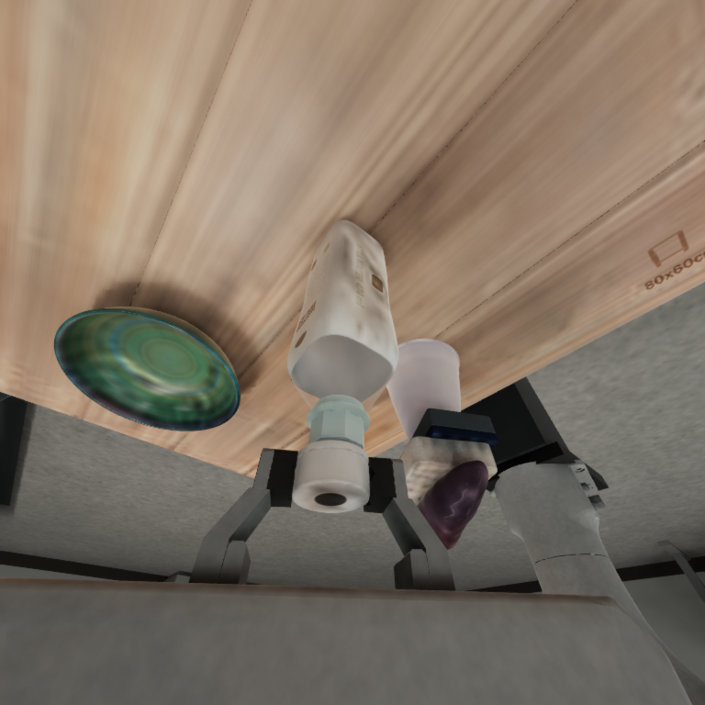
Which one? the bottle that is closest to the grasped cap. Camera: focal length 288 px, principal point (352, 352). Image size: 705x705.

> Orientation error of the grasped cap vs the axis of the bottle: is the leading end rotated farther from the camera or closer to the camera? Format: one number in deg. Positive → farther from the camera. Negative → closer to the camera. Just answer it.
0
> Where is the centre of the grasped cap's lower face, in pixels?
(332, 458)
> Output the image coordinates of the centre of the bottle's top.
(336, 451)
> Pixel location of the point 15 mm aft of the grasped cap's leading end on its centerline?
(331, 493)
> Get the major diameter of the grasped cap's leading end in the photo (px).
71 px
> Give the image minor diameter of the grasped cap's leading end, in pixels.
35 px
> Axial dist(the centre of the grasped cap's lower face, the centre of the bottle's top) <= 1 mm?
No
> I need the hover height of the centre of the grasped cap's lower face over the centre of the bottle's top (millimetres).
3 mm
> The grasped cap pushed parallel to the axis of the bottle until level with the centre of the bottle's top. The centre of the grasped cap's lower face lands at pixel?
(333, 451)
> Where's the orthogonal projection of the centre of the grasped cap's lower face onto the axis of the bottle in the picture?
(336, 458)
